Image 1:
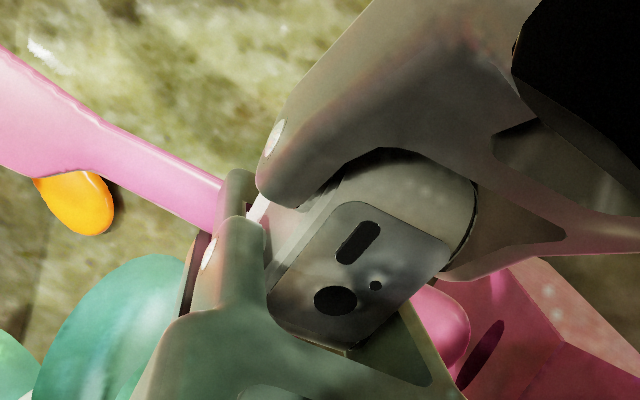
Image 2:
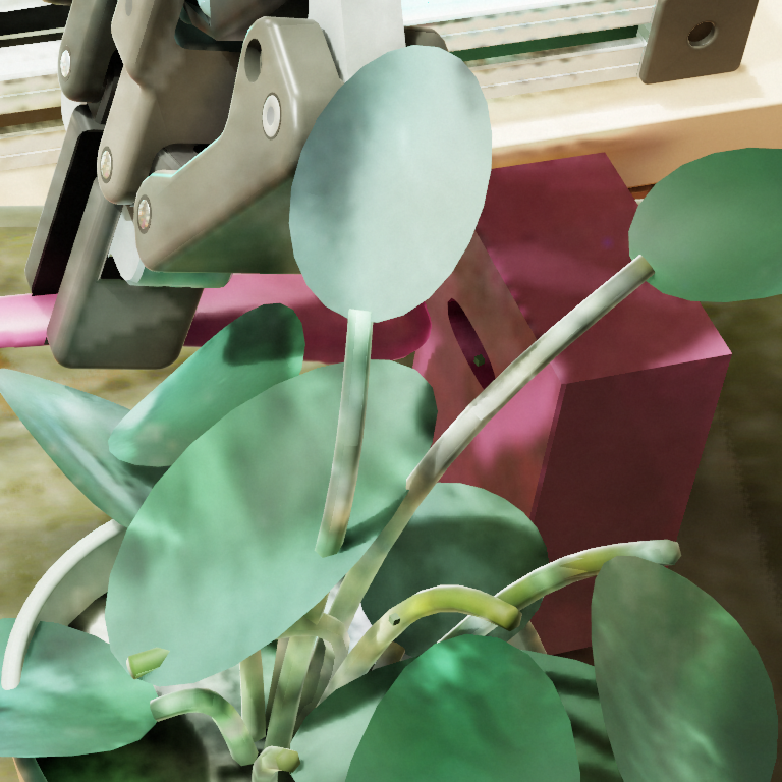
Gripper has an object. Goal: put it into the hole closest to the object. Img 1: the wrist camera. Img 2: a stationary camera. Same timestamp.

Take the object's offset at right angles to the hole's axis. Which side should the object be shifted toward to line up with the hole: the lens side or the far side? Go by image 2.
the far side

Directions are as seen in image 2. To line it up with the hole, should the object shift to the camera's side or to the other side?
the other side

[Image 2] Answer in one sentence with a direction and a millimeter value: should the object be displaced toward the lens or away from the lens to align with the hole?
It should be displaced 5.2 mm away from the lens.

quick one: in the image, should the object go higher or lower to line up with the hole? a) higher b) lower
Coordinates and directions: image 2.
b

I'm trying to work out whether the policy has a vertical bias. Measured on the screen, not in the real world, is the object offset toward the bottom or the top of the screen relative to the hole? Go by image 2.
Top

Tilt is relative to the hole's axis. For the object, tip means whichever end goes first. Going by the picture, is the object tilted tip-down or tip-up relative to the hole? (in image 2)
tip-down
